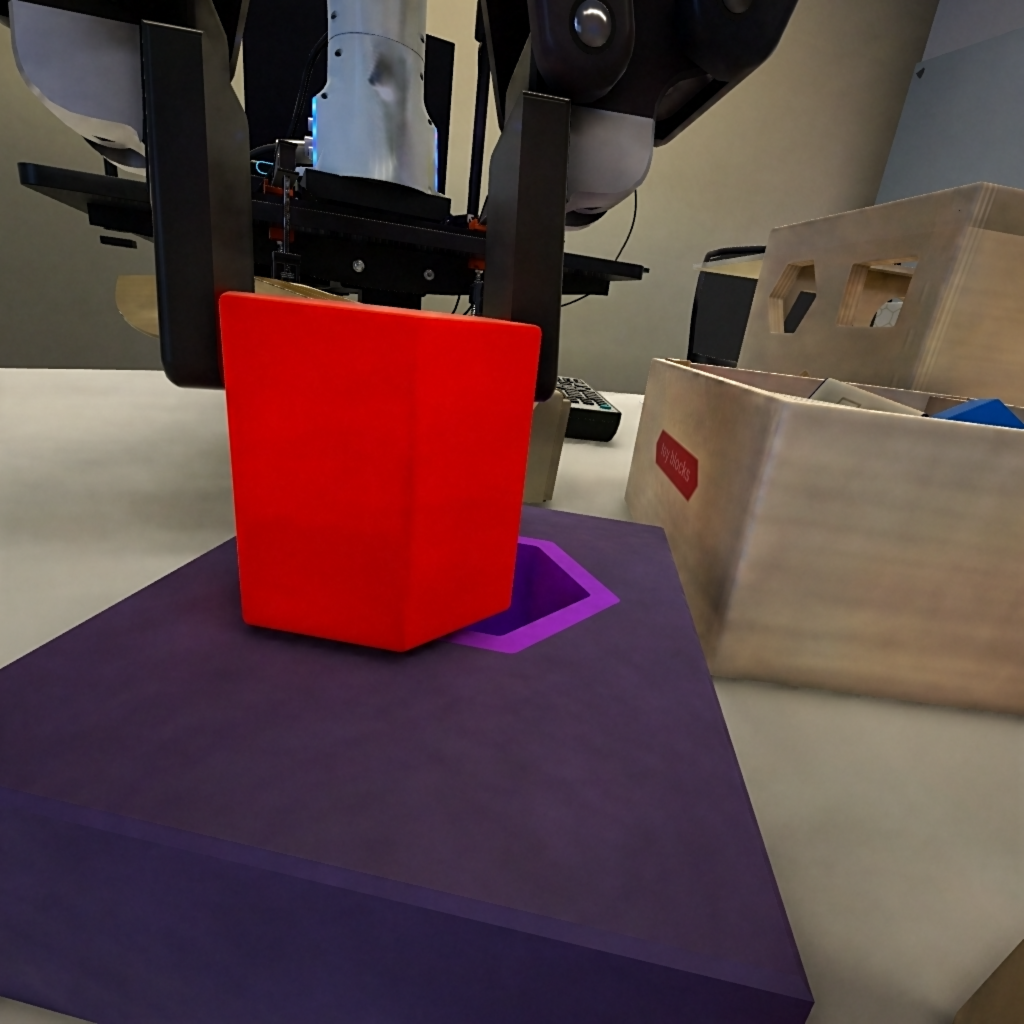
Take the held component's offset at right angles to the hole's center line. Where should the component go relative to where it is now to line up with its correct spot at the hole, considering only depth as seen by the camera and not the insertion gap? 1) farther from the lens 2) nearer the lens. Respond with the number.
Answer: 1
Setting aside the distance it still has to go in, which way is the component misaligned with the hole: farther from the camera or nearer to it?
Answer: Nearer
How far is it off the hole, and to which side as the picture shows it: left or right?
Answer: 13 mm to the left
